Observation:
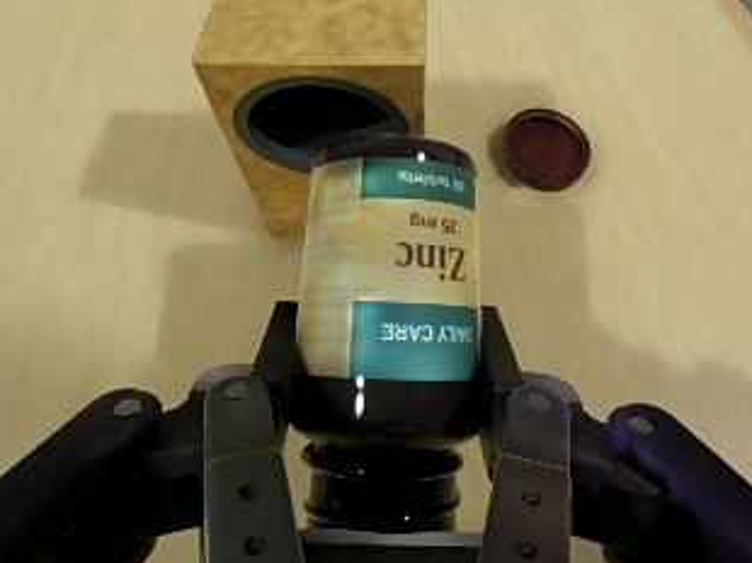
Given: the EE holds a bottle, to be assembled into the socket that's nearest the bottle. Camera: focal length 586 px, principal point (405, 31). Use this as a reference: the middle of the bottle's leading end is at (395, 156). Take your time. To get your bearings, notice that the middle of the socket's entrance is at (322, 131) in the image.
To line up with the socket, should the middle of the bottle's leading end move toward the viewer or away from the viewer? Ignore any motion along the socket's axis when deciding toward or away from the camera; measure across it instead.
away
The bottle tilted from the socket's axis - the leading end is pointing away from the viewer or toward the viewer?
toward
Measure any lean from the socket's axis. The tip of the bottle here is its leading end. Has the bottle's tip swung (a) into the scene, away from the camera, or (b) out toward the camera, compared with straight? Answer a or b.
b
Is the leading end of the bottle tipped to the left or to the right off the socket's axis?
left
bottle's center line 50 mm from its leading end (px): (388, 350)
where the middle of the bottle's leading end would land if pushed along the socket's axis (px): (397, 115)
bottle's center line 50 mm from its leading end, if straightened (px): (385, 342)
